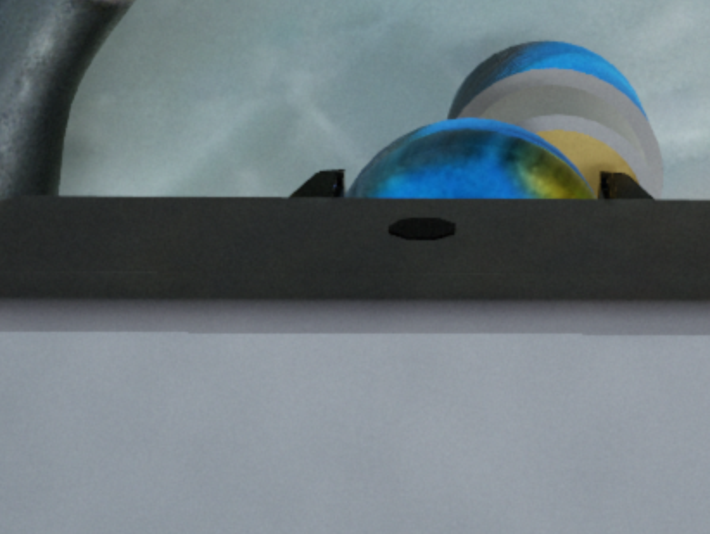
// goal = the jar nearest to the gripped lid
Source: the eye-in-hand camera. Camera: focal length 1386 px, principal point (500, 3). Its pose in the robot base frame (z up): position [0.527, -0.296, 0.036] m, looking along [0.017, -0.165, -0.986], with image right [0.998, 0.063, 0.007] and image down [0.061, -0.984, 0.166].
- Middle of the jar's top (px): (556, 216)
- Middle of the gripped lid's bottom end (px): (470, 255)
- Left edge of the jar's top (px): (450, 222)
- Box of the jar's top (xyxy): [452, 115, 660, 315]
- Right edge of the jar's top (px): (662, 211)
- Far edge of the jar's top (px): (561, 316)
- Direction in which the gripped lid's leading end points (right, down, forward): [-0.02, -0.01, 1.00]
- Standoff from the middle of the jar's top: 12 mm
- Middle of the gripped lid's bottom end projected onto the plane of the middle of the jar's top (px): (471, 224)
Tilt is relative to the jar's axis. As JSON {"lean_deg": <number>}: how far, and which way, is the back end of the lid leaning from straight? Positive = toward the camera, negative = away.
{"lean_deg": 9}
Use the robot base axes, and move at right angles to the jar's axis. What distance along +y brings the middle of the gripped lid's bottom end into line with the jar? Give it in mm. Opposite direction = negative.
+2
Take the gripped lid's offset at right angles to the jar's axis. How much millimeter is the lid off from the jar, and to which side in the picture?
11 mm to the left
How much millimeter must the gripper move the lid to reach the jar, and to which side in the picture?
11 mm to the right
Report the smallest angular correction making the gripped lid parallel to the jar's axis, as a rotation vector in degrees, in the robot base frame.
[9, 0, 0]
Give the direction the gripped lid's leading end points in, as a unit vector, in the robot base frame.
[0.00, -0.16, -0.99]
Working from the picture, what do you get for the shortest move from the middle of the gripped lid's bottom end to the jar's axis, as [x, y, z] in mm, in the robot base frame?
[10.8, 1.7, 0.0]
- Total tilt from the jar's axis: 9°
